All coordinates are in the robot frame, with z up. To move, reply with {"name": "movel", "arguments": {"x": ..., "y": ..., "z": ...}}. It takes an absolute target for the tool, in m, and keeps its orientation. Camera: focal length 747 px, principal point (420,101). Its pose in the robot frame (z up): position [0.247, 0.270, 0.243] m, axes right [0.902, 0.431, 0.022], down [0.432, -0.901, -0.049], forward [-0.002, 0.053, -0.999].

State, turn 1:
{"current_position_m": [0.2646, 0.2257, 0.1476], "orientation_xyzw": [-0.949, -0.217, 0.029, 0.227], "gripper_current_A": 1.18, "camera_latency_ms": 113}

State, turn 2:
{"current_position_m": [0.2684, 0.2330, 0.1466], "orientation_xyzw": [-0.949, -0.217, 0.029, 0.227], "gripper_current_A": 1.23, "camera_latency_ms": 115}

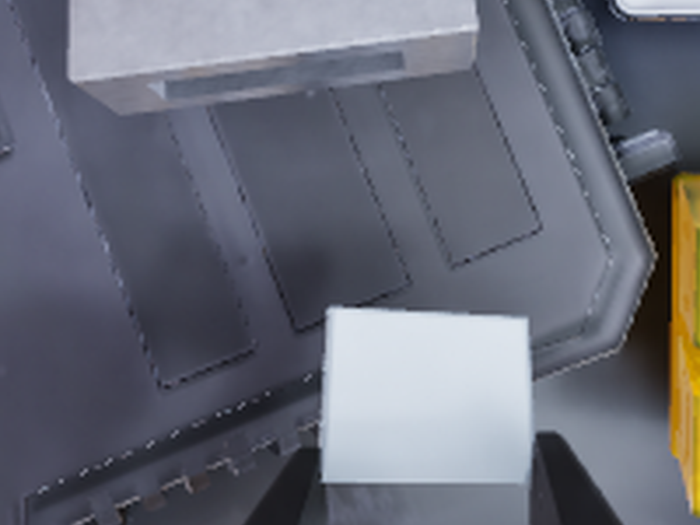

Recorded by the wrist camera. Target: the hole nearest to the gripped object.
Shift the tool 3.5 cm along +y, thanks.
{"name": "movel", "arguments": {"x": 0.2684, "y": 0.2680, "z": 0.1466}}
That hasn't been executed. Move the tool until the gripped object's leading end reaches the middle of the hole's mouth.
{"name": "movel", "arguments": {"x": 0.2374, "y": 0.2534, "z": 0.1545}}
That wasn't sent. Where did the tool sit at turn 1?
[0.2646, 0.2257, 0.1476]
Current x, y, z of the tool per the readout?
[0.2684, 0.2330, 0.1466]
